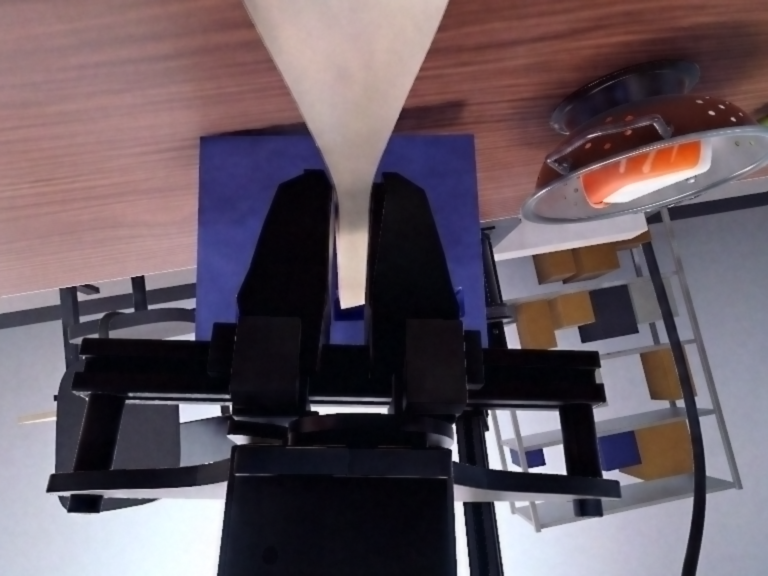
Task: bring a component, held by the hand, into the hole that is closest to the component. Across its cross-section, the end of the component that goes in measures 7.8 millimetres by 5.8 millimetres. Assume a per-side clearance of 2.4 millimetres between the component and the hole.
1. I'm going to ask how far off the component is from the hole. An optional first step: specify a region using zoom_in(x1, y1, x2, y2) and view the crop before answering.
zoom_in(290, 240, 390, 340)
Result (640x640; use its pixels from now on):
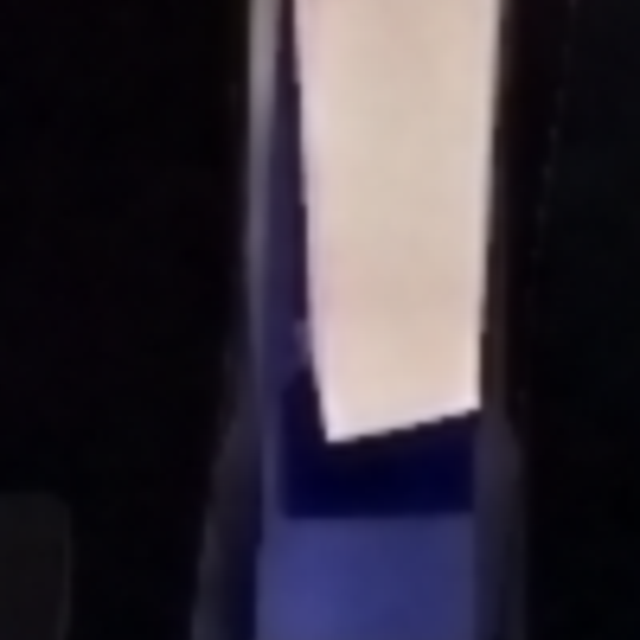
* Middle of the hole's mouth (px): [392, 417]
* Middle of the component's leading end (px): [393, 381]
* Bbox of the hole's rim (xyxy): [272, 317, 513, 519]
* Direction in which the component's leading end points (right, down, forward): [-0.04, 0.40, 0.91]
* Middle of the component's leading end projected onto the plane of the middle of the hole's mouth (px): [394, 418]
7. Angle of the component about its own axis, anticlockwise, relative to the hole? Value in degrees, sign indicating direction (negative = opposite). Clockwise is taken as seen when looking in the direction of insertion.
8
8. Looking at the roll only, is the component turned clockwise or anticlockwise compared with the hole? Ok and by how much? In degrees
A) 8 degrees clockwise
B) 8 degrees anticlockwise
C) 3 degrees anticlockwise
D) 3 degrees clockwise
B
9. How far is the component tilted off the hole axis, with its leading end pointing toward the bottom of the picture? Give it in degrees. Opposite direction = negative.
14
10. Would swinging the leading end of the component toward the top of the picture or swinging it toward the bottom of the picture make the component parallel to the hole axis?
Up
